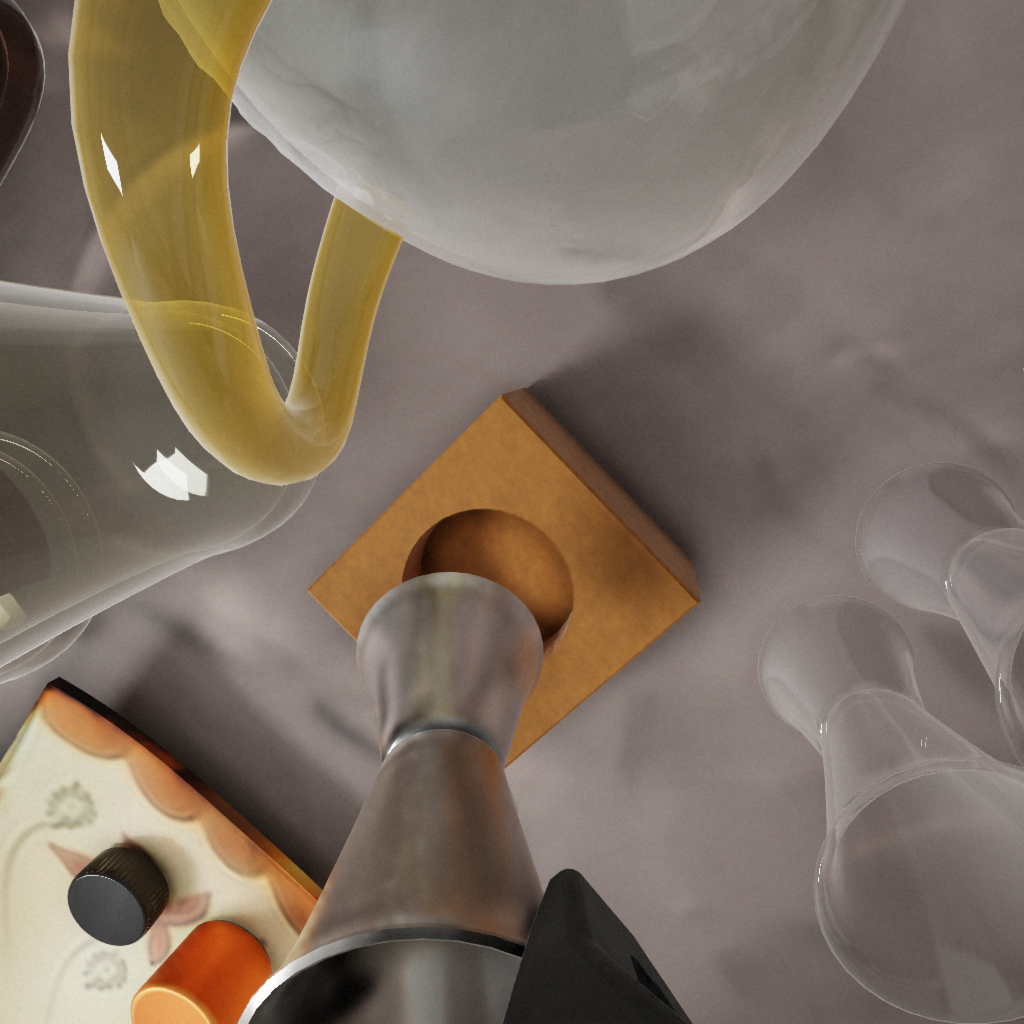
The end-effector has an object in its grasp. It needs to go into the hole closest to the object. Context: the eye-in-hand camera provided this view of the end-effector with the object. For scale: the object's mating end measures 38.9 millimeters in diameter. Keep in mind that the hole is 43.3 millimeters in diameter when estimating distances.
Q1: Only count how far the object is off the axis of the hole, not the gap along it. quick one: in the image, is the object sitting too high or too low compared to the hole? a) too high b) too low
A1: b
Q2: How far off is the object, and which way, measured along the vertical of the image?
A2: 3.0 mm toward the bottom
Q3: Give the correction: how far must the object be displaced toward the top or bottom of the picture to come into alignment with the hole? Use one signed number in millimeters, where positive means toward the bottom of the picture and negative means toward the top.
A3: -3.0 mm
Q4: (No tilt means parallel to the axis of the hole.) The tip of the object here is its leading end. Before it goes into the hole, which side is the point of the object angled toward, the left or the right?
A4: It's angled toward the left.
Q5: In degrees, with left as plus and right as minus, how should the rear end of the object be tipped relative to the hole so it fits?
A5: +10.7°
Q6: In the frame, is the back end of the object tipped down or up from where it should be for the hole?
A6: down
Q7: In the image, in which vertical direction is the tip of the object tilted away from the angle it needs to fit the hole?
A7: Up
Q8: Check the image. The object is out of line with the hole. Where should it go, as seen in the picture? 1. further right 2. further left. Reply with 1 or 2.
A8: 1
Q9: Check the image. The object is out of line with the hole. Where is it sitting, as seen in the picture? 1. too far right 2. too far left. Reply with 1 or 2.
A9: 2
